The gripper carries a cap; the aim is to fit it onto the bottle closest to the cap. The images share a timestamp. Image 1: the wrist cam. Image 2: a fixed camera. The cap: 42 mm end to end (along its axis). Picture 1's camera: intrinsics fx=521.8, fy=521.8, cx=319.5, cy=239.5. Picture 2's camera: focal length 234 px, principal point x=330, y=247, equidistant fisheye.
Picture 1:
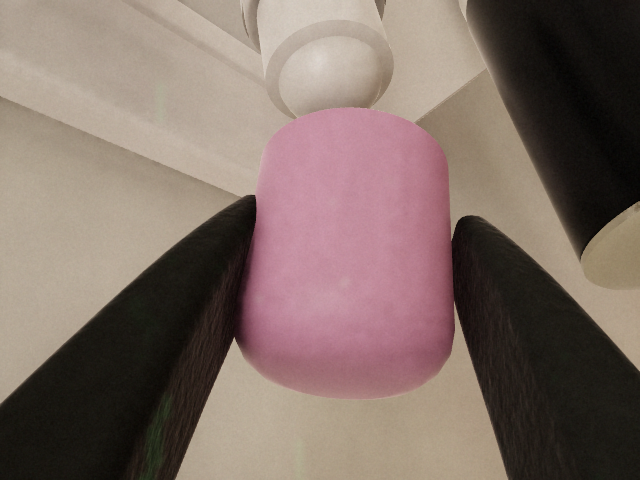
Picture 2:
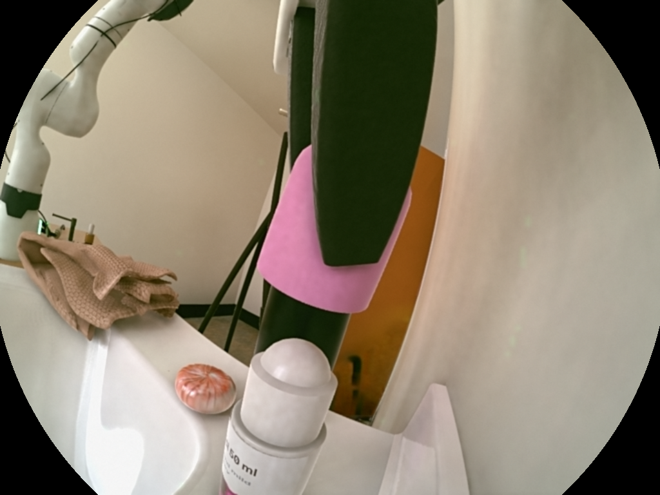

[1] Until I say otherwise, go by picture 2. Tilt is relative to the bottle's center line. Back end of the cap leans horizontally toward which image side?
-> Right

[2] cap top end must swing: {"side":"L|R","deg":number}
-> {"side":"L","deg":5}

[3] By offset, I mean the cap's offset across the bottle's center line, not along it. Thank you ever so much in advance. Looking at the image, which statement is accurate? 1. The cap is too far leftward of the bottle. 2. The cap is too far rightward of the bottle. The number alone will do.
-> 1

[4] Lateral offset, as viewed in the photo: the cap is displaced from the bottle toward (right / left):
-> Left

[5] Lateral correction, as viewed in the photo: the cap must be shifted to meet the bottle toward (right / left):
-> Right

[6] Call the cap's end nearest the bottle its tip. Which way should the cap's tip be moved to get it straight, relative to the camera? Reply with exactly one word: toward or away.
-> toward

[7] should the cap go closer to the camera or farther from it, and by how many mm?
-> farther from the camera, 1.4 mm
